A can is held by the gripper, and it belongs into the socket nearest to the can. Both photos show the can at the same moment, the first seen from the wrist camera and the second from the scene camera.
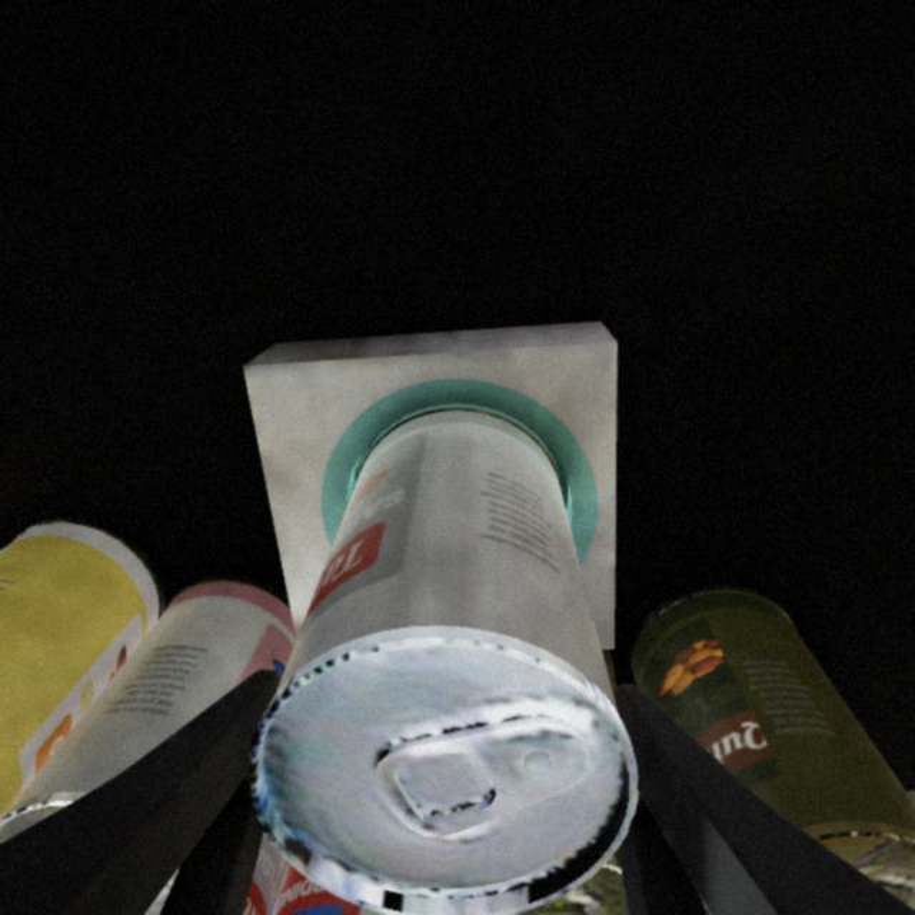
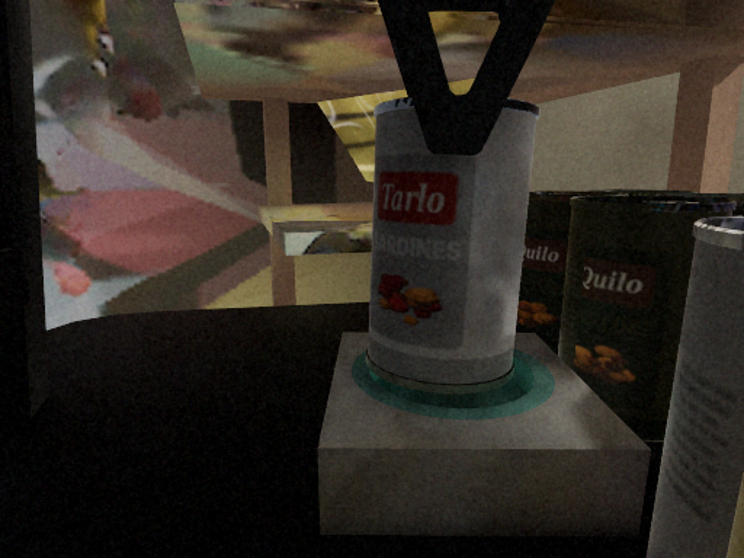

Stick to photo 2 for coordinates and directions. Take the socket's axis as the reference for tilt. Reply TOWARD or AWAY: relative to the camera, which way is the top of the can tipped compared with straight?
AWAY
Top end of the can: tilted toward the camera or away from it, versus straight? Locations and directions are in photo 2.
Away
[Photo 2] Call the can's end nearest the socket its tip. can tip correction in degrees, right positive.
2
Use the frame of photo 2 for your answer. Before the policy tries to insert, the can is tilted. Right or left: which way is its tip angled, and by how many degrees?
Left, 2 degrees
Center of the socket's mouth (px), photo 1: [458, 513]
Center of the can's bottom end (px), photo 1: [458, 502]
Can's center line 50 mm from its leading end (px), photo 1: [451, 624]
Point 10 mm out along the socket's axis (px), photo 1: [456, 531]
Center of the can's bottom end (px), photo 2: [438, 361]
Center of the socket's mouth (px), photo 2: [449, 368]
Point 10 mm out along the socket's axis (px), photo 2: [450, 343]
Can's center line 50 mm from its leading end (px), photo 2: [447, 225]
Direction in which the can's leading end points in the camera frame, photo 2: [-0.03, 0.98, 0.20]
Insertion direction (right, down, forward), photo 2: [0.00, 0.98, 0.22]
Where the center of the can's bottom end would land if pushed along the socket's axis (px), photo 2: [437, 368]
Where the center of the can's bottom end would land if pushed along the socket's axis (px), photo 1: [458, 498]
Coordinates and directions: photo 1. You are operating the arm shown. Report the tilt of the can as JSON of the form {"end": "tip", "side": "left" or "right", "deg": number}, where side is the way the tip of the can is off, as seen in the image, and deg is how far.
{"end": "tip", "side": "left", "deg": 2}
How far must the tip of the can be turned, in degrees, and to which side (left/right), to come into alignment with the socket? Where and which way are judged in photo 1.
2 degrees, right
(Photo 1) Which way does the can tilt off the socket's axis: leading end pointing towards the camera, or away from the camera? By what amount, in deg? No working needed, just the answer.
Towards, 2°
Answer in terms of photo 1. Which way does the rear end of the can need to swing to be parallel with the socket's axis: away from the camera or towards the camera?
Towards
